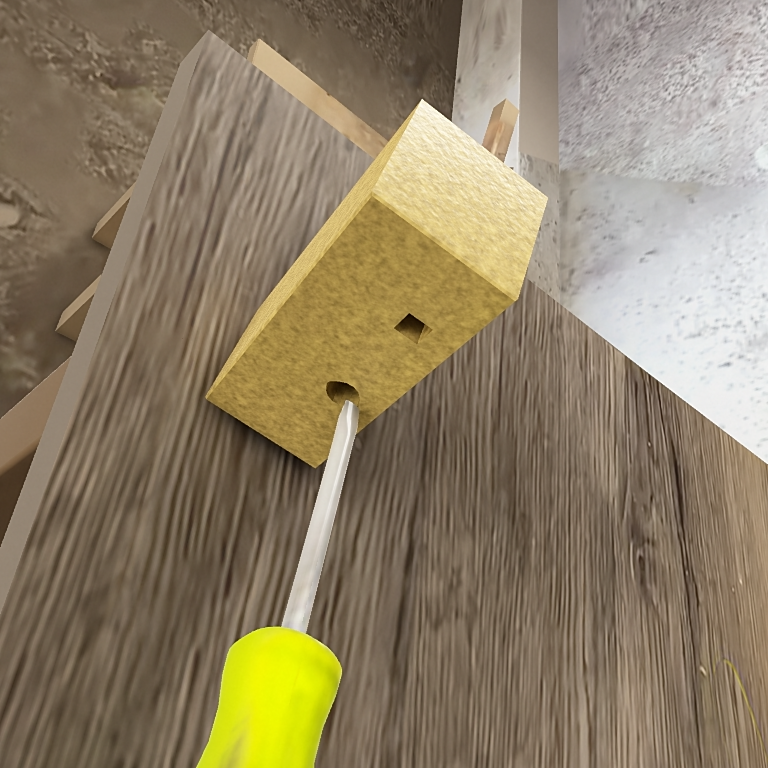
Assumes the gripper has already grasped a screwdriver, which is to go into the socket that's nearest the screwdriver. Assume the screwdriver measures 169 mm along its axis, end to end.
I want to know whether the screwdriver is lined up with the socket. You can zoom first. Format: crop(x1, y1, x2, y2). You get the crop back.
crop(270, 340, 410, 480)
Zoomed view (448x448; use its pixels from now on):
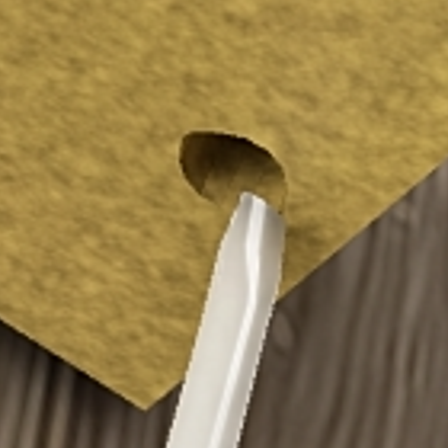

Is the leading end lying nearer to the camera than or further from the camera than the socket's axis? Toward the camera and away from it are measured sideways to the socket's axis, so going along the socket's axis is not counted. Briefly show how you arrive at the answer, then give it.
Leading end at (264,207), socket at (233,173)
Gap along the axis ≈ 0.8 mm
Pushed straight in, it lands at (267,201)
Its miss has a component of 11.4 px further from the camera
Scale that way ≈ 7.57 px/mm
Offset = 11.4 / 7.57 = 1.5 mm
Answer: Further

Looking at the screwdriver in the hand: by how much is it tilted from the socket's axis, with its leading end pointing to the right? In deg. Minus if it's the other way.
-6

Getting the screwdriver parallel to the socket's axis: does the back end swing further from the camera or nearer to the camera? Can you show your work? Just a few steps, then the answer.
Leading end at (264,207)
20 mm back along its center line: (220,377)
If it were straight, that would be at (182,395)
The difference has a component of 27.1 px nearer to the camera
At about 7.34 px/mm, that's 27.1 / 7.34 = 3.7 mm
Its back end leans asin(3.7 / 20) = 11° that way, so its leading end points further from the camera
Answer: Further
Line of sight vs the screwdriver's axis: 42°
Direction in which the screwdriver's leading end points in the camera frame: [0.14, -0.62, 0.77]
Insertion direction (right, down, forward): [0.29, -0.71, 0.64]
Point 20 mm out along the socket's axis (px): (148,359)
